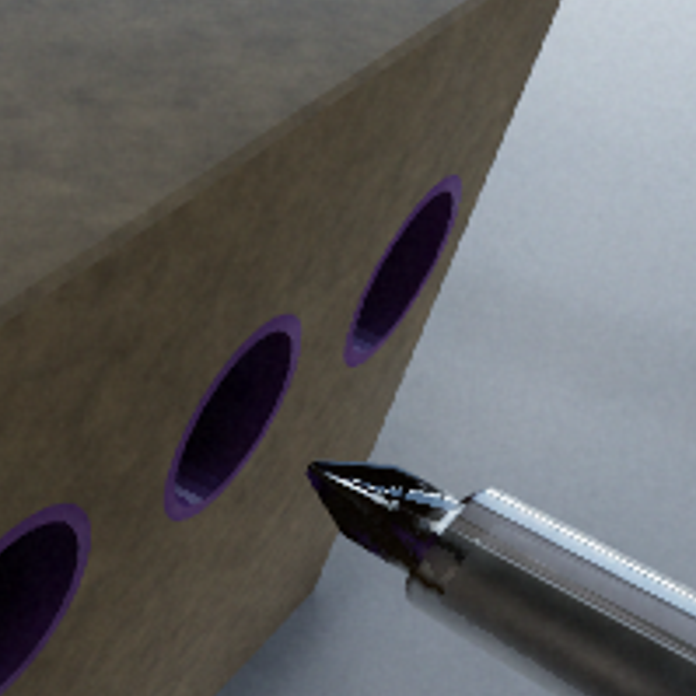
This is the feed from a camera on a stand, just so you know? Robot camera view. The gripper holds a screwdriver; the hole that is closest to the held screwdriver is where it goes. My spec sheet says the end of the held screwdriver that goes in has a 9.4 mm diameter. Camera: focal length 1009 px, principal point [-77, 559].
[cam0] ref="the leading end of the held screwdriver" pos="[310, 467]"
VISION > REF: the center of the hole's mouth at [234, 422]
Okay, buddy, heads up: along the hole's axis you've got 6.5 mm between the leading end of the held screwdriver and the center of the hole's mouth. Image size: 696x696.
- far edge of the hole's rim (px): [259, 435]
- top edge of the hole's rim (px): [287, 333]
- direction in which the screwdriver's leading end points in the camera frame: [-0.60, -0.53, 0.60]
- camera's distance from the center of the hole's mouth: 8.1 cm
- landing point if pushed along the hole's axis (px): [235, 427]
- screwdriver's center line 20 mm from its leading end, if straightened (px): [585, 614]

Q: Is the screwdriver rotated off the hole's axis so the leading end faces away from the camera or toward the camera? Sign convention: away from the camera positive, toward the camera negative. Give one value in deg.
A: +9.1

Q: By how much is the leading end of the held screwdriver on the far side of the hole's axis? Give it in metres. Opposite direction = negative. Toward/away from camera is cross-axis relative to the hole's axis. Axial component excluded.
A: +0.001
